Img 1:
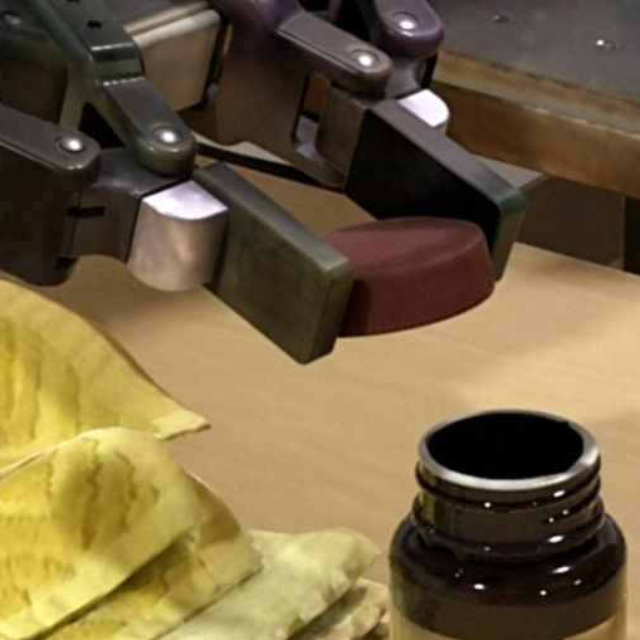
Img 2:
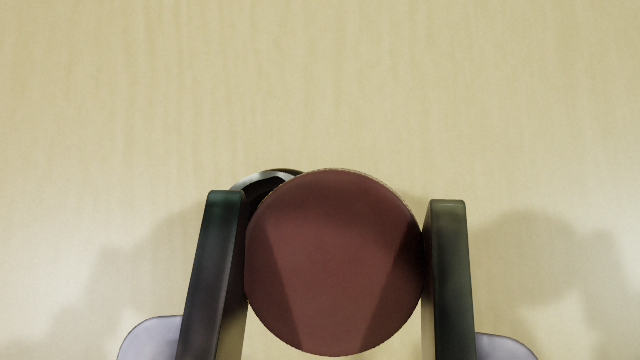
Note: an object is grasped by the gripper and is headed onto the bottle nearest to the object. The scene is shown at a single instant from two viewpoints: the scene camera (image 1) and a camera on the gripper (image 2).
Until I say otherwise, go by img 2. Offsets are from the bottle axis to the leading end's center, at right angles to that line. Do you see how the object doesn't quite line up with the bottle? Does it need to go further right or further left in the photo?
It needs to go further left.
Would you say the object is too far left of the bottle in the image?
No
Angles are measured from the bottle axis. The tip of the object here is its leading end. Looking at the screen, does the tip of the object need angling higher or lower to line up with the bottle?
Lower
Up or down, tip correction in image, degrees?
Down 11°
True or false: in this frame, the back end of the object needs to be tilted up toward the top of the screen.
True
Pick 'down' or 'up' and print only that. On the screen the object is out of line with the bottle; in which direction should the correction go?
up
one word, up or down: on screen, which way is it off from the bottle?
down
